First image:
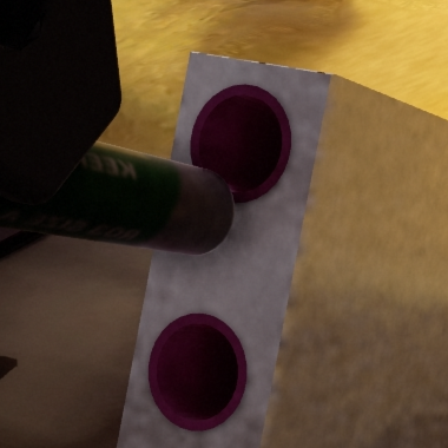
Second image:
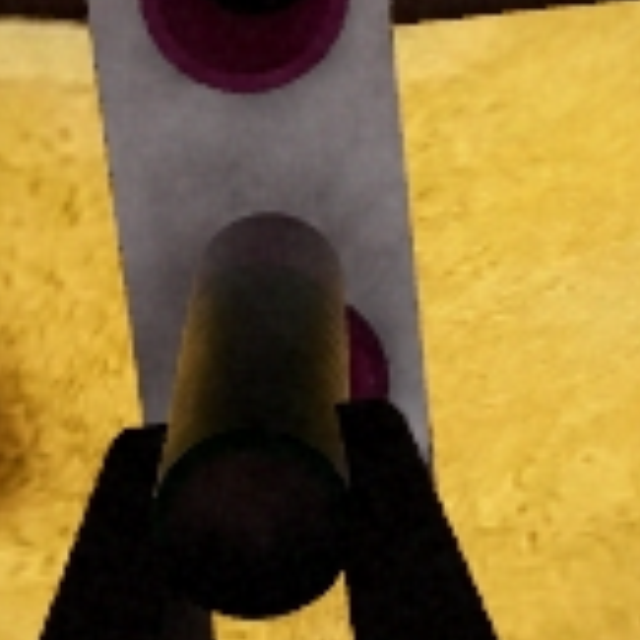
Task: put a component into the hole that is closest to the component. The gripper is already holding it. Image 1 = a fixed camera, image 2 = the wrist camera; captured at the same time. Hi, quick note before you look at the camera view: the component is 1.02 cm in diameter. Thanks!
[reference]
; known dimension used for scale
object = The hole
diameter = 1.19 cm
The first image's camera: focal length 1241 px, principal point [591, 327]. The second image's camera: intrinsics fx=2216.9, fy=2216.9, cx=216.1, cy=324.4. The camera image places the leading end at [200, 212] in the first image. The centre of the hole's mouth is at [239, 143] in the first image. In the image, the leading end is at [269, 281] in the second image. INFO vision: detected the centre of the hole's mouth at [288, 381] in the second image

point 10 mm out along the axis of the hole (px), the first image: [187, 129]
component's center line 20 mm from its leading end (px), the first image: [78, 188]
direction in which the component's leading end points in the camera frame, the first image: [0.33, 0.04, 0.94]
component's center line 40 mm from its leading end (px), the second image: [254, 506]
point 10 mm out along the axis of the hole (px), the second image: [286, 428]
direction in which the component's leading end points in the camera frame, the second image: [0.04, -0.31, 0.95]
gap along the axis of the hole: 5.3 mm
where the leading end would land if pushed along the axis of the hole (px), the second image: [271, 261]
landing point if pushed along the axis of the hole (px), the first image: [227, 217]
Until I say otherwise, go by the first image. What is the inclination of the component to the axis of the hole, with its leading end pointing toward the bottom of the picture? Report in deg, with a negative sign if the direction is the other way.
+1
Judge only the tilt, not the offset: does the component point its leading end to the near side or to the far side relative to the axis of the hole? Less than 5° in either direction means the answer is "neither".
neither
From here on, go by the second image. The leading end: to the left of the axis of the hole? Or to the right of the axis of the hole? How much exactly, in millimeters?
left, 1.8 mm
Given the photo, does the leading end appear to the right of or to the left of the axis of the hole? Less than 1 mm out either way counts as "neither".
left
